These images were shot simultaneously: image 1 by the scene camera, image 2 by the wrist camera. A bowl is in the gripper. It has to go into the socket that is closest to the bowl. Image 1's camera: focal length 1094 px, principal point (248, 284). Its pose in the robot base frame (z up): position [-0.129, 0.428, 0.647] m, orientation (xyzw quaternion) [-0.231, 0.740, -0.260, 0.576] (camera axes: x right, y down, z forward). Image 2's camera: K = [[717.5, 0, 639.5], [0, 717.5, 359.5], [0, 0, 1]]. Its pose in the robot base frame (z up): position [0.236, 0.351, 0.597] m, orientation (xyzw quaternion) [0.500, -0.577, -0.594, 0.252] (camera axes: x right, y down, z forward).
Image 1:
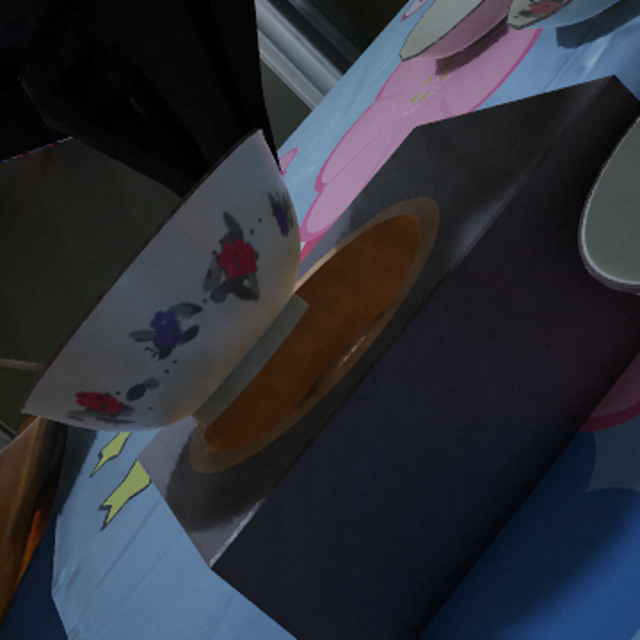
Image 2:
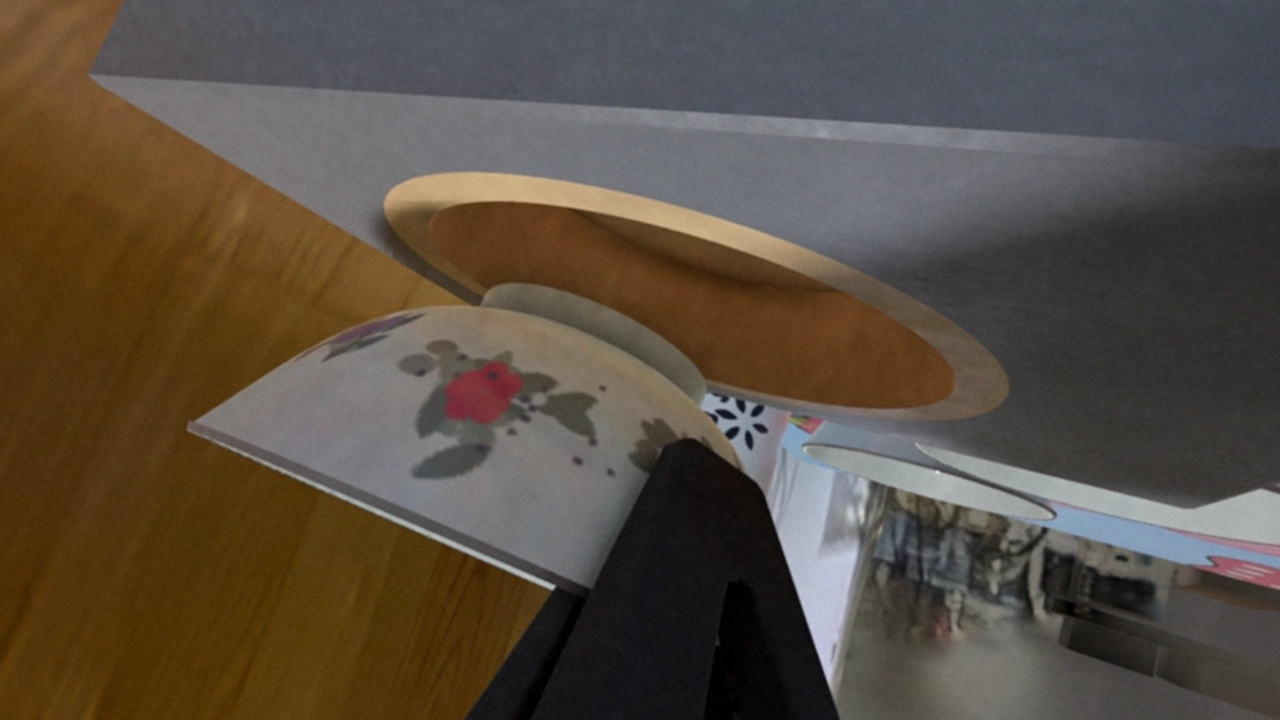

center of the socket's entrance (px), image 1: (308, 330)
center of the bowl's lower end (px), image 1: (256, 365)
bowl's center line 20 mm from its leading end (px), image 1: (194, 313)
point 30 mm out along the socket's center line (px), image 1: (221, 252)
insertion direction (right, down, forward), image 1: [0.73, 0.65, 0.20]
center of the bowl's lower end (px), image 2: (594, 350)
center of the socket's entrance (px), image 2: (680, 326)
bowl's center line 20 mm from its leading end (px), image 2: (544, 459)
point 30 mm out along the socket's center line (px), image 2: (620, 518)
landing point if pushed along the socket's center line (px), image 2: (605, 318)
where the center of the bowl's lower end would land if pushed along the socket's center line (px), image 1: (273, 380)
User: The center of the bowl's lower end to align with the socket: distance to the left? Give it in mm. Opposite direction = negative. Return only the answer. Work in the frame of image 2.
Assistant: -12
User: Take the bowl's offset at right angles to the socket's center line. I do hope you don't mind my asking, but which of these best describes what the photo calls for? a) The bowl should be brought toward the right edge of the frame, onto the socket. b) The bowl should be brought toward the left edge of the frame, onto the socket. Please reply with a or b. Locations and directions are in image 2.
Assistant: a
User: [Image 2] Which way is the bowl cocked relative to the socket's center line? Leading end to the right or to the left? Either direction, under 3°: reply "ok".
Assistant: right
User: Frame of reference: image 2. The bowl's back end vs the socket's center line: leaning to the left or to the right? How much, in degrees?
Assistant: 5° left
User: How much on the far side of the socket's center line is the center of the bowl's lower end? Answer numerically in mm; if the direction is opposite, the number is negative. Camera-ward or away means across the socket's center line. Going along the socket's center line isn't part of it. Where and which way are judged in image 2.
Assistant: 12
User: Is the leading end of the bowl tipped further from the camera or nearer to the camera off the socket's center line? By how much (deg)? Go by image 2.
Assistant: 10° further
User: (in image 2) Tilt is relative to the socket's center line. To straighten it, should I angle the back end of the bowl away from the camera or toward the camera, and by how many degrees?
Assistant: Away from the camera, 10 degrees
